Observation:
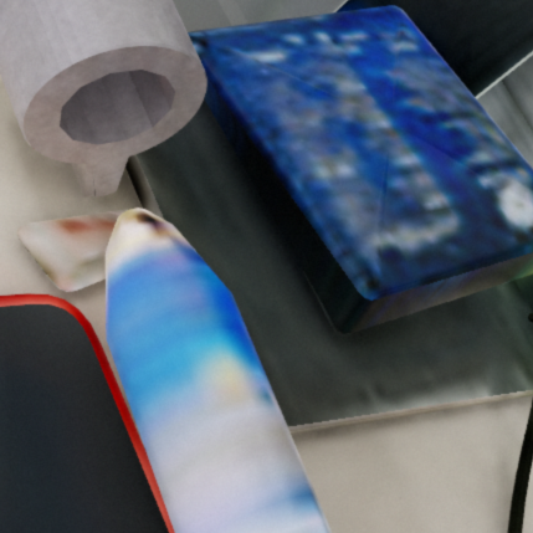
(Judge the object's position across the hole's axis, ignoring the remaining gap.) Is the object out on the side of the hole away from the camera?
No
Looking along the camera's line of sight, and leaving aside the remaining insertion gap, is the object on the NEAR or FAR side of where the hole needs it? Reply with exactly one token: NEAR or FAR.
NEAR
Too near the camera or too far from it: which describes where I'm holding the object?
Too near the camera.
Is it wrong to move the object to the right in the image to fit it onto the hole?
No
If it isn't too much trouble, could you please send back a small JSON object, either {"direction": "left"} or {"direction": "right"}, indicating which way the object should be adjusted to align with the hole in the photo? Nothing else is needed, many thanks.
{"direction": "right"}
